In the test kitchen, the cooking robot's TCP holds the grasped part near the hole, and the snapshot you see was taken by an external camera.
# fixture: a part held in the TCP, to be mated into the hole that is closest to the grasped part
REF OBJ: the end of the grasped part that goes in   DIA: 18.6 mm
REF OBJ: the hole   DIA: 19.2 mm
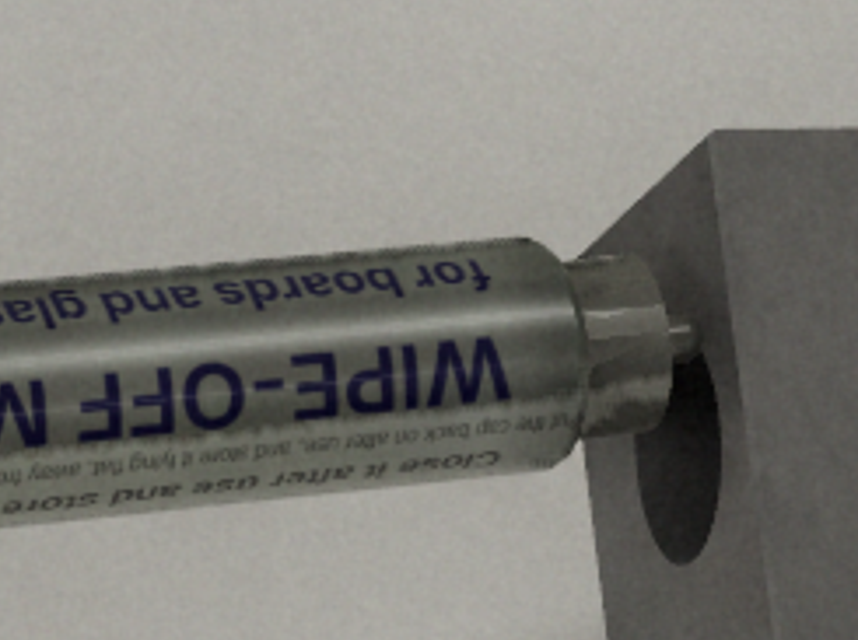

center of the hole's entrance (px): (677, 446)
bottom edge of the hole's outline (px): (680, 565)
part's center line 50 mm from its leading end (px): (105, 392)
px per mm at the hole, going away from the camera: 4.5
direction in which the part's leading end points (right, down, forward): [0.91, -0.10, 0.40]
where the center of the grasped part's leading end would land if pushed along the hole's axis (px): (718, 334)
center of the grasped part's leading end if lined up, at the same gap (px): (660, 447)

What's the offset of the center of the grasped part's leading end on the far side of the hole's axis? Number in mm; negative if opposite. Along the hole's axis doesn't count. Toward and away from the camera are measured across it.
-10

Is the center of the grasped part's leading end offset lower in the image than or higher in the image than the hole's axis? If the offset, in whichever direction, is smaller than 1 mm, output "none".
higher

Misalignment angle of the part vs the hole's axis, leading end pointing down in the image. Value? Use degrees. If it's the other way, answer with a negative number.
-4

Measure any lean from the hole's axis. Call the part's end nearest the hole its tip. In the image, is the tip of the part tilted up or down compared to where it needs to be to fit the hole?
up
